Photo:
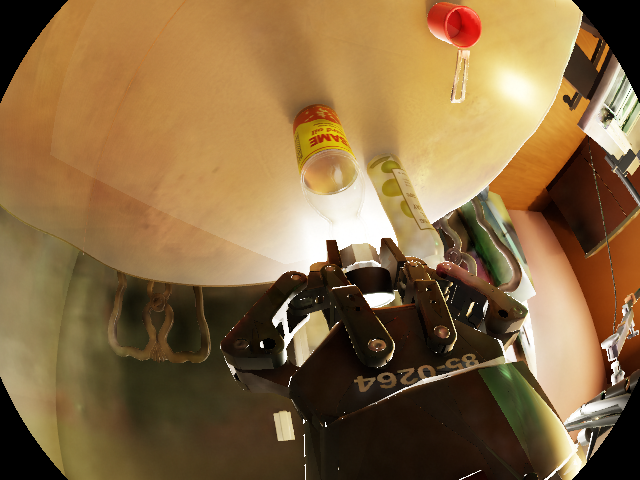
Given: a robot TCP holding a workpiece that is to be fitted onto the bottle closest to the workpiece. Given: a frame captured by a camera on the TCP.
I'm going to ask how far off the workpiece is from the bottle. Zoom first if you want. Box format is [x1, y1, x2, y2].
[320, 220, 420, 320]
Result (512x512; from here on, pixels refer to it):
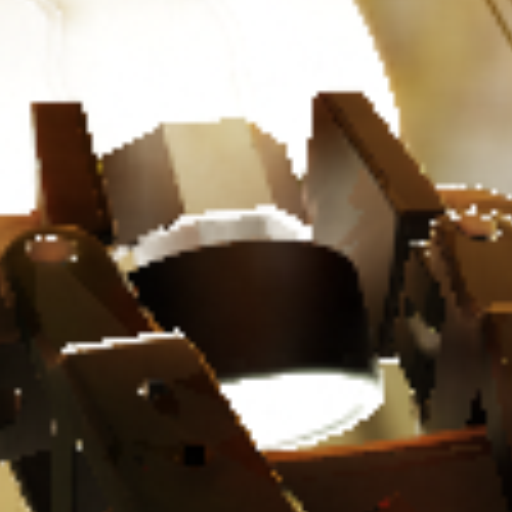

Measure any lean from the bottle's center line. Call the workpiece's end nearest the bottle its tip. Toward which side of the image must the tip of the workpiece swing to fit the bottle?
Left
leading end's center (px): (222, 297)
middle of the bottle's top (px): (204, 262)
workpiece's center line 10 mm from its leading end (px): (234, 370)
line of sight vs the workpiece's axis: 68°
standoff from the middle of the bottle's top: 8 mm
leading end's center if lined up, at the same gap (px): (218, 315)
